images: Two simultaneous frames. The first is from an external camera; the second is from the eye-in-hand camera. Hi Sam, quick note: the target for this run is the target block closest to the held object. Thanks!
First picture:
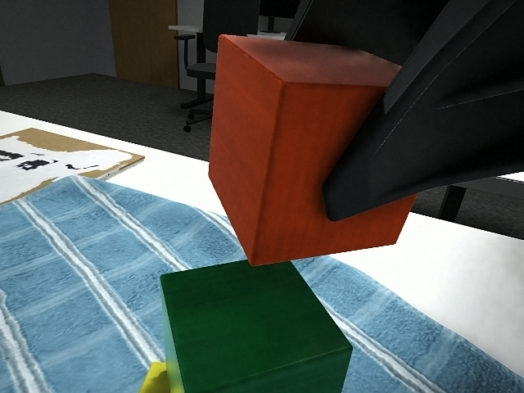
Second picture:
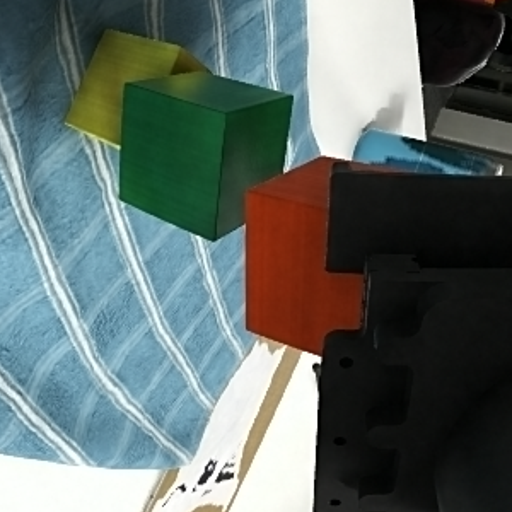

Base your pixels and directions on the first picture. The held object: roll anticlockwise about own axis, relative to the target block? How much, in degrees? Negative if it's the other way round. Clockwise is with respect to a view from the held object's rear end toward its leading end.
0

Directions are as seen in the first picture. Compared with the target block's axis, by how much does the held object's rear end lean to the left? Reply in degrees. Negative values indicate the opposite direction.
-5

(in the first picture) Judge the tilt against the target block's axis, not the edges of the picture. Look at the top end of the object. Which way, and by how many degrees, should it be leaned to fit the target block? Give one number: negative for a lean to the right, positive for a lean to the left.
+5°

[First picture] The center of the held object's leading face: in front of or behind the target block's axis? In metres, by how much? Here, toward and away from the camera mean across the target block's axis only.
0.0225 m behind

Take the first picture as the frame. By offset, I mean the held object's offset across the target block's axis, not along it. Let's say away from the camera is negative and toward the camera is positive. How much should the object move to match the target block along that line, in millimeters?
+22.5 mm

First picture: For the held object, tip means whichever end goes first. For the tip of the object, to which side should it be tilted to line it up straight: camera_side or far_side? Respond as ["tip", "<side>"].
["tip", "camera_side"]

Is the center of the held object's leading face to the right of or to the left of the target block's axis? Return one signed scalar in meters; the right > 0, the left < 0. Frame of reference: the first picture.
0.0122

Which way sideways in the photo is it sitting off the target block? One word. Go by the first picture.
right
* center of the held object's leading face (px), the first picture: (294, 208)
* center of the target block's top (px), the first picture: (247, 306)
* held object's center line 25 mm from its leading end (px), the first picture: (309, 142)
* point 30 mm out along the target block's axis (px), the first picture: (253, 229)
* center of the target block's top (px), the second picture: (256, 165)
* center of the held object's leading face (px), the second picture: (284, 238)
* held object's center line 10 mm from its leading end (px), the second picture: (310, 245)
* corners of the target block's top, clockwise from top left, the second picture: (226, 112), (295, 94), (280, 204), (214, 244)
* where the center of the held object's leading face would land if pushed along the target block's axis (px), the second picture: (223, 215)
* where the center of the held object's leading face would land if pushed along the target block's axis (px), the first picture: (286, 267)
